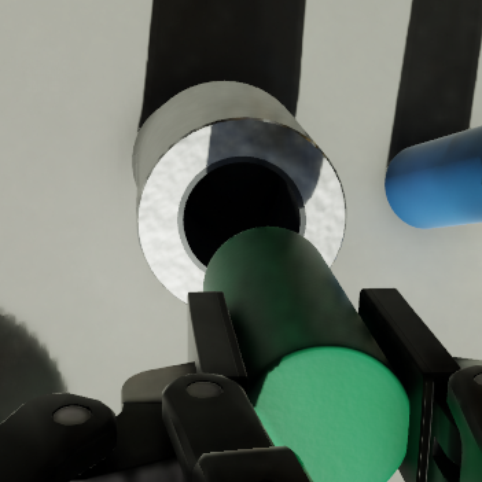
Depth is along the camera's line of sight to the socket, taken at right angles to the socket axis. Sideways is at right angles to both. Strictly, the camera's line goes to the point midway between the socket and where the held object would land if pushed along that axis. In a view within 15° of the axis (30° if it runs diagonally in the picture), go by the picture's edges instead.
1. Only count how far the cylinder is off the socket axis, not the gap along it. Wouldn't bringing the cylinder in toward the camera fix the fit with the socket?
Yes
